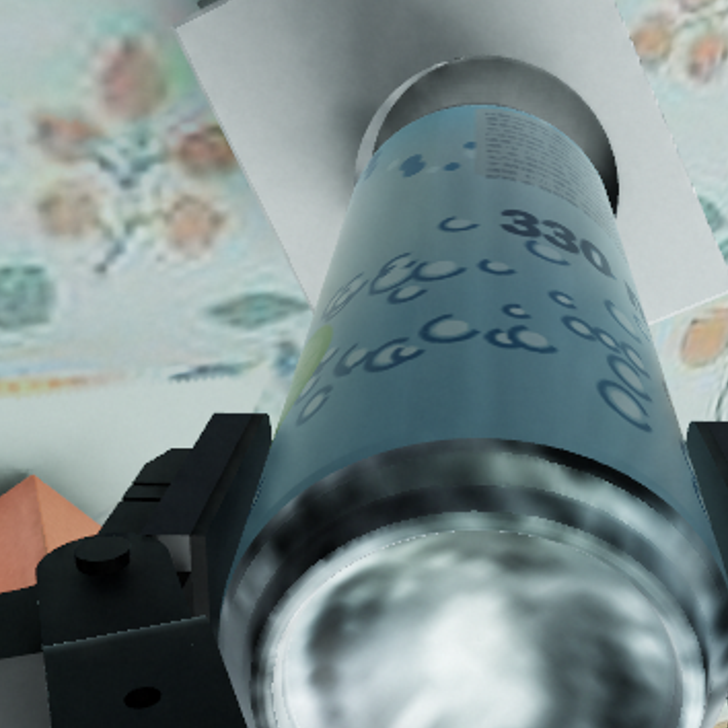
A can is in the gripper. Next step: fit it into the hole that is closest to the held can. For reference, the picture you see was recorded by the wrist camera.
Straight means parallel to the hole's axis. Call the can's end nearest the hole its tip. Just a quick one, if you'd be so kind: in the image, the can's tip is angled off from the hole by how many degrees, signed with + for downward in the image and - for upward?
-10°

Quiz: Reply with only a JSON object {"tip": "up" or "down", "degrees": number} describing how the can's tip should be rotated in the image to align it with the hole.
{"tip": "down", "degrees": 10}

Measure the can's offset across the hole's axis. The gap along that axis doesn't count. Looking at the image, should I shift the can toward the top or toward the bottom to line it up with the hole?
Shift it toward the top of the image.

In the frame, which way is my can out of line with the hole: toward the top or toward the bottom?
bottom

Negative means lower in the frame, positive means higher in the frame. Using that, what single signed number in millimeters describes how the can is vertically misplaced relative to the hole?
-3.6 mm

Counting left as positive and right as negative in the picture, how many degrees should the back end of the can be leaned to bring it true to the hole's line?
7°

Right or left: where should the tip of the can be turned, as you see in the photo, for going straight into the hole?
right

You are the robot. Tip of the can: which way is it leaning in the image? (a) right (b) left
b
